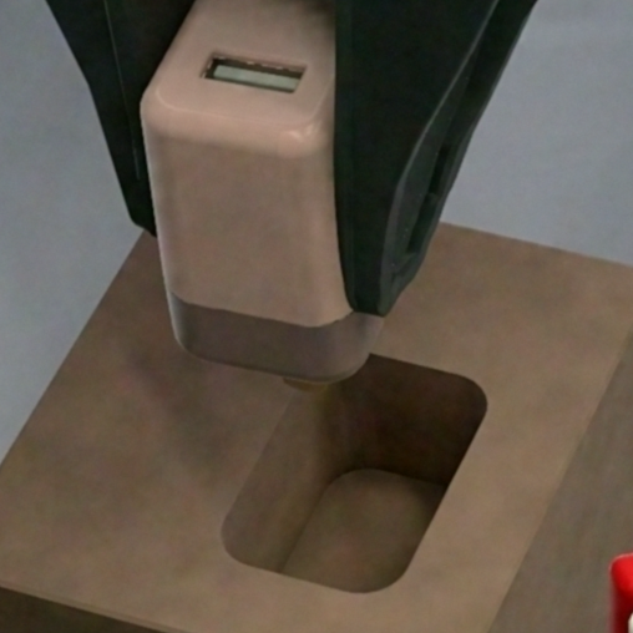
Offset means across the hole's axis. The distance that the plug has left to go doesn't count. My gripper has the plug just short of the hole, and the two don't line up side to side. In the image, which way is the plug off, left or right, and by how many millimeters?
Left, 2.2 mm
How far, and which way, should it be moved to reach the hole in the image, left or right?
2.2 mm right
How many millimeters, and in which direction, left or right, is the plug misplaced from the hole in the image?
2.2 mm, left
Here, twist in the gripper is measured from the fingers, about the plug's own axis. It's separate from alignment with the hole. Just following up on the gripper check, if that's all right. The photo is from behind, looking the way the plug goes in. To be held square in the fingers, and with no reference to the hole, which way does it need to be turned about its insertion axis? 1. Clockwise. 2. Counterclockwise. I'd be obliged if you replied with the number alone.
1
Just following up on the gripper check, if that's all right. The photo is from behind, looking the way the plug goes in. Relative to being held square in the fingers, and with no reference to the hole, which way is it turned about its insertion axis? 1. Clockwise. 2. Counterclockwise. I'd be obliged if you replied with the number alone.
2
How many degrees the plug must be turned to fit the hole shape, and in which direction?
4° clockwise
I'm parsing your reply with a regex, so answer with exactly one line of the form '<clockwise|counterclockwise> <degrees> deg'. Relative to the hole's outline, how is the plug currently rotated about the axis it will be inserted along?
counterclockwise 4 deg
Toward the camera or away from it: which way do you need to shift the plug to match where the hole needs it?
Toward
